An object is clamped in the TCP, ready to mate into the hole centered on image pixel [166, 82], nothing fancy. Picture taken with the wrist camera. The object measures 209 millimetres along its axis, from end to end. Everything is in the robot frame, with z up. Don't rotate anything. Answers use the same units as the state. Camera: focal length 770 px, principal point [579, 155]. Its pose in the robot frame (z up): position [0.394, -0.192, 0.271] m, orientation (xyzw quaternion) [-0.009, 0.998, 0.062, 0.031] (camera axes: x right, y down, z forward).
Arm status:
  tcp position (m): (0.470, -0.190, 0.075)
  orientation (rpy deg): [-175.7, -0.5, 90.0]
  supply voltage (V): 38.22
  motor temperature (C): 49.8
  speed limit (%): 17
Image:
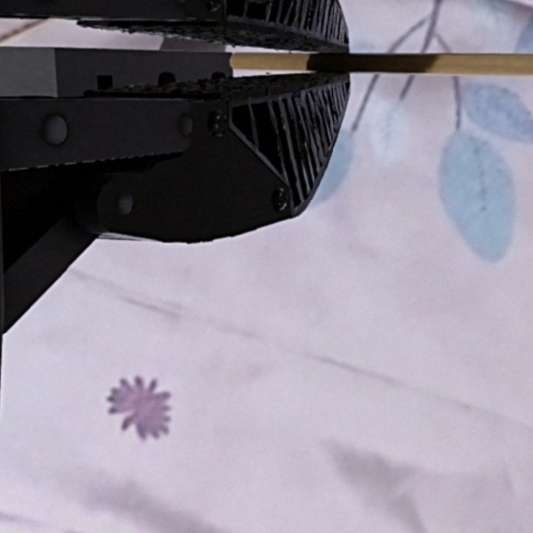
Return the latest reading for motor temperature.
49.8 C

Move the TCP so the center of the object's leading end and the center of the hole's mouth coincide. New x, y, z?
(0.498, -0.183, 0.060)
